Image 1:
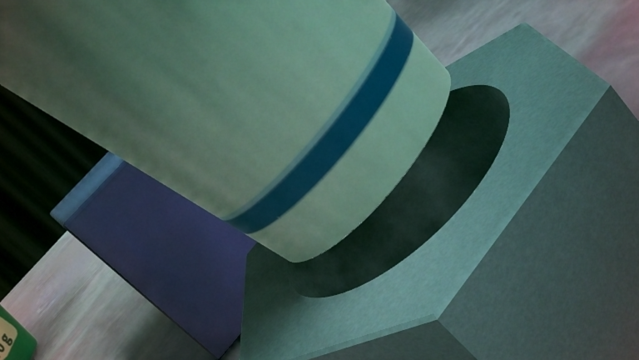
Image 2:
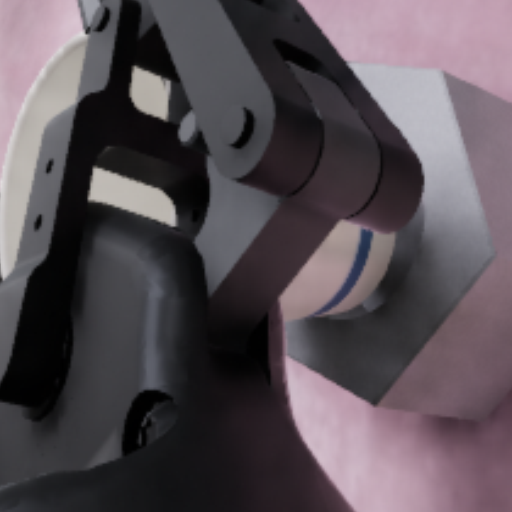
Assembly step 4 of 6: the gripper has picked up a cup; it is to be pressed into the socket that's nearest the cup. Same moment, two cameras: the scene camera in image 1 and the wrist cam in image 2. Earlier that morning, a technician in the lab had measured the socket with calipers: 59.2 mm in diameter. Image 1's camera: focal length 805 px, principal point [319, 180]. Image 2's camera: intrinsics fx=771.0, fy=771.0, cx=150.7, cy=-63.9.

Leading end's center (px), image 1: [363, 163]
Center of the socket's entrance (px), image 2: [338, 207]
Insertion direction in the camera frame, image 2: [0.80, 0.38, 0.47]

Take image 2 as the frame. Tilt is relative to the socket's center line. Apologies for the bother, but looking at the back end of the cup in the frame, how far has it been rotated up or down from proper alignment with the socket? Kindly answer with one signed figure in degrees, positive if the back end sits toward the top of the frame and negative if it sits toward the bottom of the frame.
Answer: -6°

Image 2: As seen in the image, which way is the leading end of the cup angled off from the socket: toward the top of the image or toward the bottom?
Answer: top
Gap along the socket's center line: 7 mm
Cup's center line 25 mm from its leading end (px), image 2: [258, 206]
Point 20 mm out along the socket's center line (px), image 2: [290, 191]
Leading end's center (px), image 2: [319, 214]

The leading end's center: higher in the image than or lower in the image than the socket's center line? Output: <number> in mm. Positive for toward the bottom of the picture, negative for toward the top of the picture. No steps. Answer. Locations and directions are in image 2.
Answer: 3

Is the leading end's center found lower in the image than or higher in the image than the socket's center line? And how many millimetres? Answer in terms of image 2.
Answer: 3 mm lower
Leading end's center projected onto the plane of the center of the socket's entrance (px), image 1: [383, 184]
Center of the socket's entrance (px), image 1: [391, 185]
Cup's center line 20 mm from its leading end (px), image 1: [291, 102]

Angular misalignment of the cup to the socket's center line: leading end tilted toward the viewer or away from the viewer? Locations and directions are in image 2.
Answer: Away
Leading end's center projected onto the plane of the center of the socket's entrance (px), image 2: [335, 218]
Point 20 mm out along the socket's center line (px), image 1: [327, 119]
